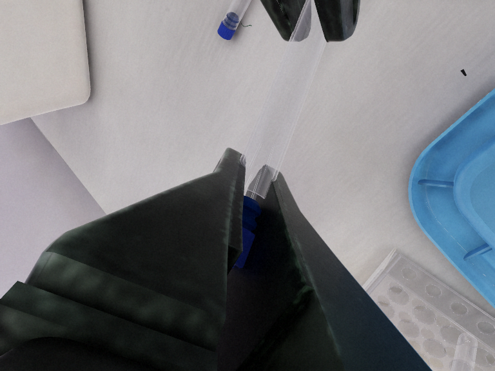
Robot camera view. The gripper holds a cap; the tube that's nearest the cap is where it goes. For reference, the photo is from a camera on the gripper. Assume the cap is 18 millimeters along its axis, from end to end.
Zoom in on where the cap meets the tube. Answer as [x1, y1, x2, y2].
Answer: [190, 130, 290, 230]
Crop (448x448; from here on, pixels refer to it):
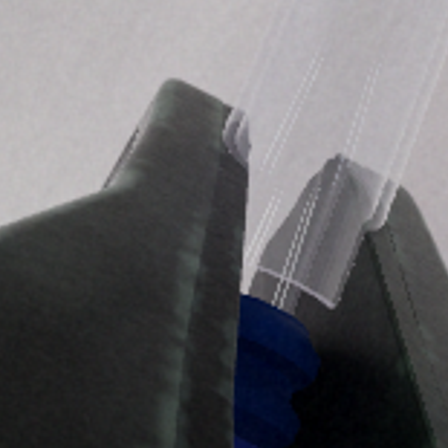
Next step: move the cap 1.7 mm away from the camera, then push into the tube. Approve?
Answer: No. Tilt the cap's tail end 6° away from the camera, pivoting on its leading end. Then make that move, and slide it straight in.
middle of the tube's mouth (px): (259, 290)
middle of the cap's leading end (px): (252, 317)
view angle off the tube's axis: 76°
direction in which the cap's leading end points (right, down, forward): [0.34, -0.87, 0.35]
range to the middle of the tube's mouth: 9.6 cm
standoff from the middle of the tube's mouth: 2.2 mm
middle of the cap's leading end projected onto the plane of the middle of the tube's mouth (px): (265, 286)
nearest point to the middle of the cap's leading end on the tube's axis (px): (246, 321)
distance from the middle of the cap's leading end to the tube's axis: 1.7 mm
